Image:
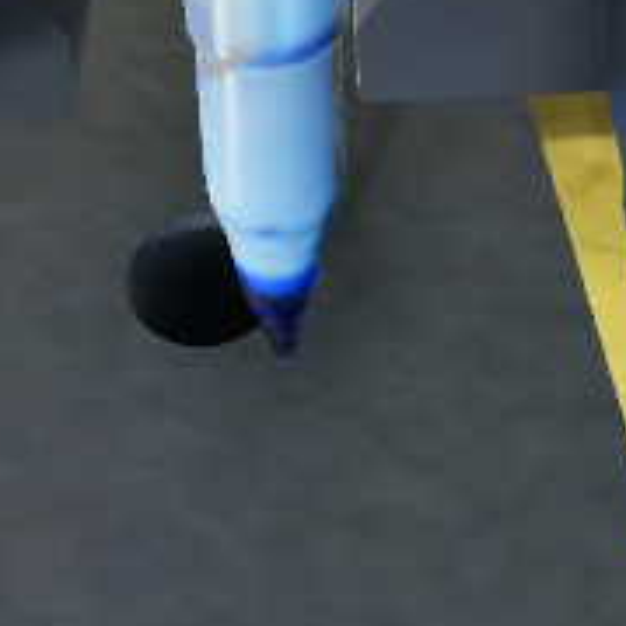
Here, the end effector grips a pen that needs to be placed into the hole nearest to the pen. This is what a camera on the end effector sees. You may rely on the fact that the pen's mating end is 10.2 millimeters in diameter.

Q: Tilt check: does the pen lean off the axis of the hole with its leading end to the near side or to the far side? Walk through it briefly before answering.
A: Leading end at [285, 361]
20 mm back along its center line: [273, 125]
If it were straight, that would be at [274, 170]
The difference has a component of 49.2 px to the far side
At about 12.78 px/mm, that's 49.2 / 12.78 = 3.8 mm
Its rear end leans asin(3.8 / 20) = 11° that way, so its leading end points to the near side
Answer: Near side
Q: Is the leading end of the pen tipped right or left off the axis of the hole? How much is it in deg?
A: Left, 1 degree
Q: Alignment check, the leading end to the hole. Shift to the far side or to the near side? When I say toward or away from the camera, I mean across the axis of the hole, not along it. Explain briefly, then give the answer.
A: Leading end at [285, 361], hole at [205, 278]
Gap along the axis ≈ 1.7 mm
Pushed straight in, it lands at [285, 376]
Its miss has a component of 105.7 px to the near side
Scale that way ≈ 12.49 px/mm
Offset = 105.7 / 12.49 = 8.5 mm
Answer: Far side
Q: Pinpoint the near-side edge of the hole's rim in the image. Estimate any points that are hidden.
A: [209, 346]
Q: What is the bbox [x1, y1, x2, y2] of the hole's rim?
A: [126, 213, 283, 347]
